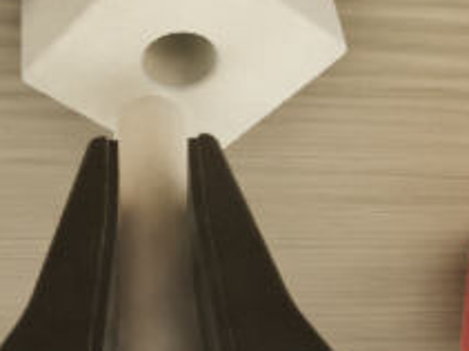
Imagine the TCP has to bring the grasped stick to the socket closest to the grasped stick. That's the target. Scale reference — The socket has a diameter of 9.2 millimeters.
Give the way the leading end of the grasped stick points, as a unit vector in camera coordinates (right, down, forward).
[0.00, -0.52, 0.85]

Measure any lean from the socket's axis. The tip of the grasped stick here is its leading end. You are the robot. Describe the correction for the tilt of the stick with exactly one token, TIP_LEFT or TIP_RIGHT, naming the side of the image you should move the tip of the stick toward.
TIP_LEFT

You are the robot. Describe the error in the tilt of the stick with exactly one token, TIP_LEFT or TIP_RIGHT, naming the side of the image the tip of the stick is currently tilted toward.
TIP_RIGHT

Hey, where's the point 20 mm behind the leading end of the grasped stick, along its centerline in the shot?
x=154, y=225

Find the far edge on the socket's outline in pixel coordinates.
x=183, y=92

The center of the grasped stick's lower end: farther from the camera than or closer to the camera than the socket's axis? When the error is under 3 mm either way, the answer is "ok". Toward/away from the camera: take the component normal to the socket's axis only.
Farther

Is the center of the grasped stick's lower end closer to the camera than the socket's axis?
No

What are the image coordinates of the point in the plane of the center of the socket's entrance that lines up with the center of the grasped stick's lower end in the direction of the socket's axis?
x=147, y=92

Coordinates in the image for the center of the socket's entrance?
x=179, y=64

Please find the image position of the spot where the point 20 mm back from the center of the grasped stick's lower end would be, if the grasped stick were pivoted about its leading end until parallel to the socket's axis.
x=165, y=252

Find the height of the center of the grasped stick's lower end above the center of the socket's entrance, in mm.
6

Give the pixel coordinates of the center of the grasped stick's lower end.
x=150, y=125

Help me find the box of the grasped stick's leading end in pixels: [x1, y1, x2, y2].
[114, 93, 187, 155]

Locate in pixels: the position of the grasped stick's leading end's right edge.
x=187, y=121

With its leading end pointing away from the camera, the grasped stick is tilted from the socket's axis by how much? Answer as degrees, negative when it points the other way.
+12

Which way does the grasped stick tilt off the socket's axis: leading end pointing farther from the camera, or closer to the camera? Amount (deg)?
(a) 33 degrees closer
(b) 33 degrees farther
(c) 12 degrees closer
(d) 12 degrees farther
d
